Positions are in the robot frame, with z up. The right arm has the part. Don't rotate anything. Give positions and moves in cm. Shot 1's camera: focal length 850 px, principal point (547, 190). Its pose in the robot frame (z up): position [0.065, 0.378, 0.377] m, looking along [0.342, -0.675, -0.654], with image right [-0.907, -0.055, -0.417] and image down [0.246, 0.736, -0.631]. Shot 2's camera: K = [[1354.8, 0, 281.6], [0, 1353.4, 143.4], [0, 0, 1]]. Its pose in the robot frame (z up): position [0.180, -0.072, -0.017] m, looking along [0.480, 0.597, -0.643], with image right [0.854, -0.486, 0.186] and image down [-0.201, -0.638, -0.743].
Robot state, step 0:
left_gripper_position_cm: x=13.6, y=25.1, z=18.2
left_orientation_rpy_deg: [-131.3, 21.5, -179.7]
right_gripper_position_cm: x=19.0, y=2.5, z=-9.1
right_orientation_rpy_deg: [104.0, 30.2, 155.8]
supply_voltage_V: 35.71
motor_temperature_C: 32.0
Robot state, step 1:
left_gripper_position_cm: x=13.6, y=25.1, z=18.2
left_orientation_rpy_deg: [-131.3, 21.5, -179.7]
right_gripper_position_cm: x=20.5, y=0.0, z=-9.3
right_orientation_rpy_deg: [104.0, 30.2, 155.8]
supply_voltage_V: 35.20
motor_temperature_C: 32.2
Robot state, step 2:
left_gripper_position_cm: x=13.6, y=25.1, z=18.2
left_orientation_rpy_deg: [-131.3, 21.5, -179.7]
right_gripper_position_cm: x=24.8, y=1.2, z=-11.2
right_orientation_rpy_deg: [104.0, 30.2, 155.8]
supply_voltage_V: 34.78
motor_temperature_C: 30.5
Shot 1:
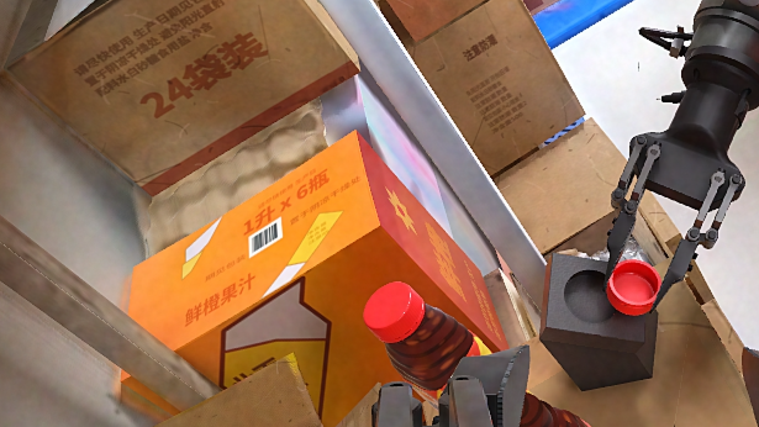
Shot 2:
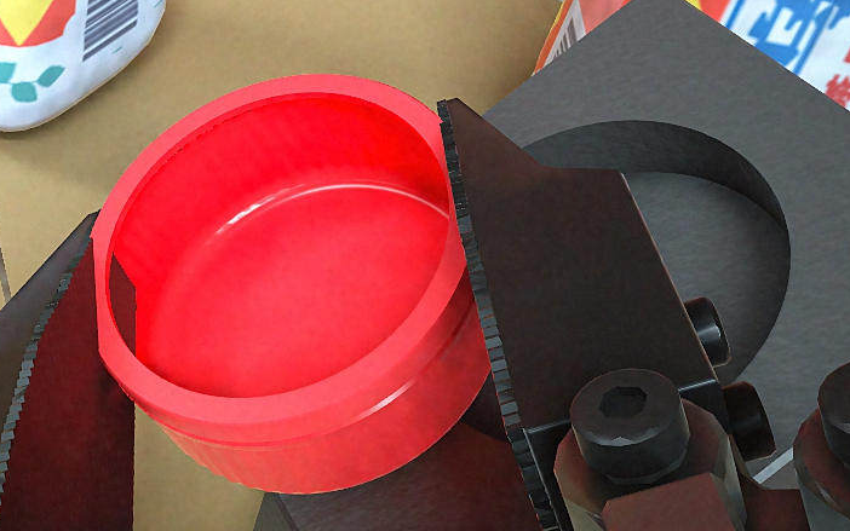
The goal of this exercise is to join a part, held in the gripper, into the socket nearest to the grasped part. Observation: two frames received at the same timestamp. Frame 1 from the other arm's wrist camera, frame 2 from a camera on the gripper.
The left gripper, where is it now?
x=13.6, y=25.1, z=18.2

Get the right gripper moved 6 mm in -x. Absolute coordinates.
x=24.2, y=1.2, z=-11.2

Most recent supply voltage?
34.78 V

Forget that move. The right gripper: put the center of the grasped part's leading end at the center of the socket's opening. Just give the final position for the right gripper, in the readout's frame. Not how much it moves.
x=28.0, y=0.7, z=-11.1
